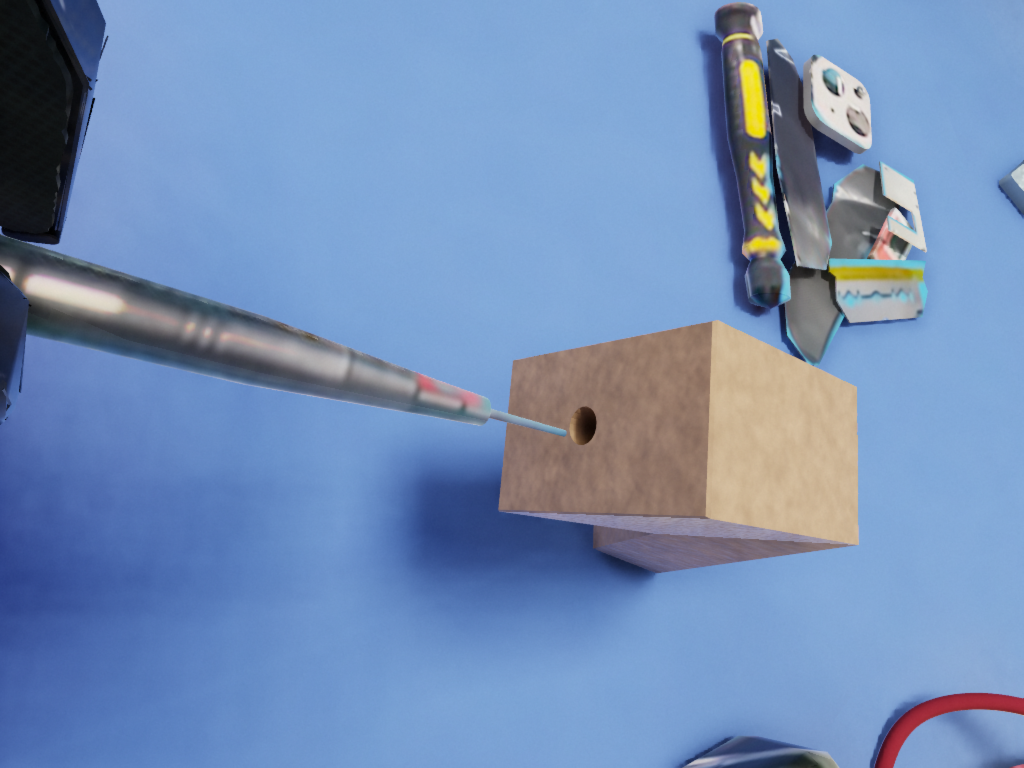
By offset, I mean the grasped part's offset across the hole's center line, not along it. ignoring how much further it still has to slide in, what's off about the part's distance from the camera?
it's too far

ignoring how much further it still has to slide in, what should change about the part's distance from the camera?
make it closer

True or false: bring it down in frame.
False
